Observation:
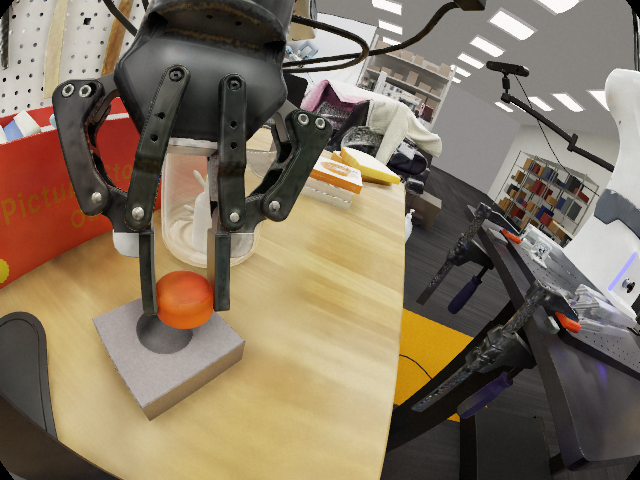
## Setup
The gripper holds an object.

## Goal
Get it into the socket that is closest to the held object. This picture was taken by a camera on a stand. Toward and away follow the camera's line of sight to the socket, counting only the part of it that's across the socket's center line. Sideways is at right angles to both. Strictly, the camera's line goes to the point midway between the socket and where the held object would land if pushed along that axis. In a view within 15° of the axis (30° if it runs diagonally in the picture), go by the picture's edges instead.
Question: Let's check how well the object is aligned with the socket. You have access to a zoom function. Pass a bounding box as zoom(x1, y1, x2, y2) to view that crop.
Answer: zoom(100, 250, 270, 420)
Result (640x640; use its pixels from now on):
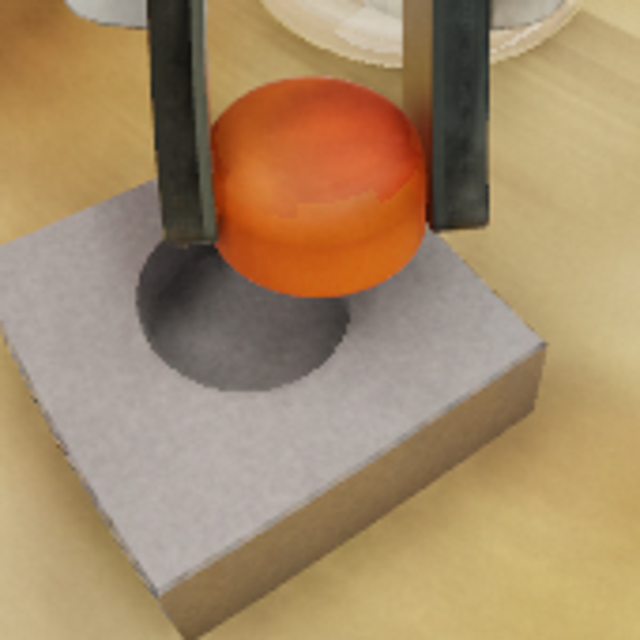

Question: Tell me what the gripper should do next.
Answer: Swing the object's rear end 6° towards the camera, pivoting on its lower end. Shift the object 11.5 mm left and 1.9 mm towards the camera. Then push it straight in.

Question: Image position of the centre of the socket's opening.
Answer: [242, 295]

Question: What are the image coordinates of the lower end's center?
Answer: [317, 217]

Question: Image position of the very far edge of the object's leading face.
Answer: [309, 145]

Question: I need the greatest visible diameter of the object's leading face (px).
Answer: 217 px

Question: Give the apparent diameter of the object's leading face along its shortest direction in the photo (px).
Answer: 155 px

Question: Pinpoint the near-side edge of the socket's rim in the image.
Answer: [252, 392]

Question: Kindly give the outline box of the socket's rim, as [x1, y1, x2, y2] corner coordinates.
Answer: [135, 210, 351, 391]

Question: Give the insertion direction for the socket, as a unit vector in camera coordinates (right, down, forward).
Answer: [-0.32, 0.81, 0.49]

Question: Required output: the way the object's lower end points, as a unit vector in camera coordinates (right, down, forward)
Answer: [-0.25, 0.87, 0.42]

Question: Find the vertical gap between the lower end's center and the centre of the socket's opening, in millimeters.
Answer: 13.8 mm

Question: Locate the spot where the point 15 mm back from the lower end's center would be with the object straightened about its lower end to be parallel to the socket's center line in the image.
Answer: [315, 136]

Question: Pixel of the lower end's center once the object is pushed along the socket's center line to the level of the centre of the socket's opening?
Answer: [320, 280]

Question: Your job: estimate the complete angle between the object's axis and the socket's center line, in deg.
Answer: 7°
